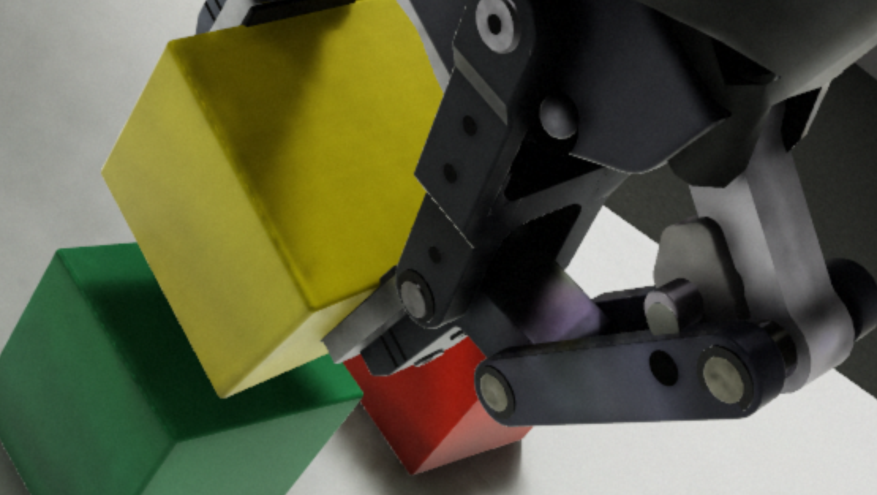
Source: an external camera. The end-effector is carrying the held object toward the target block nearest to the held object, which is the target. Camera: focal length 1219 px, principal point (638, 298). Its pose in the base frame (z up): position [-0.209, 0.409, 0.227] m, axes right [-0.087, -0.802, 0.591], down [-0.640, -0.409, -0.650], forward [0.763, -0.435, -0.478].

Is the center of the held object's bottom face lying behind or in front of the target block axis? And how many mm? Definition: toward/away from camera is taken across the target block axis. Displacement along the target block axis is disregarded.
0 mm
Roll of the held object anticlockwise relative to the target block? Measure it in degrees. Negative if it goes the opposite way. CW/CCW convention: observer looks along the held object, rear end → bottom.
5
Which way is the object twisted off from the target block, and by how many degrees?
Counterclockwise, 5°
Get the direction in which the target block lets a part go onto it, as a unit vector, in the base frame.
[0.00, 0.00, -1.00]
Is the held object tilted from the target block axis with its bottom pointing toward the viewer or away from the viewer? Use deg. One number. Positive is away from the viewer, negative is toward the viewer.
24
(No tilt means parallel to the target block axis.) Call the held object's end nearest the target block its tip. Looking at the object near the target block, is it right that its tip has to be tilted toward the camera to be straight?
Yes
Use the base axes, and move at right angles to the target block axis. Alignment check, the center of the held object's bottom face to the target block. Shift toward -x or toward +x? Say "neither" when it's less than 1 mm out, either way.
neither
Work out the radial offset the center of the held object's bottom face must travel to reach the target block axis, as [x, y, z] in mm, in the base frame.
[-0.3, 0.1, 0.0]
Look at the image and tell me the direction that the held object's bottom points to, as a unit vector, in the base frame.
[0.40, -0.03, -0.91]
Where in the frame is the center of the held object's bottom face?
(272, 245)
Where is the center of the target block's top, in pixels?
(219, 324)
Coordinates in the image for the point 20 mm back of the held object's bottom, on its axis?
(307, 204)
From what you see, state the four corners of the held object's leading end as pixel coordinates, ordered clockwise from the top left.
(97, 171), (319, 109), (428, 310), (218, 401)
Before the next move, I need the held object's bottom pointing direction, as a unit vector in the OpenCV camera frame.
[-0.56, 0.35, 0.76]
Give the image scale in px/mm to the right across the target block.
4.9
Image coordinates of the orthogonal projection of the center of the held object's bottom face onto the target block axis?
(271, 245)
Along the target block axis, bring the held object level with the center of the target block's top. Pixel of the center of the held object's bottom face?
(220, 323)
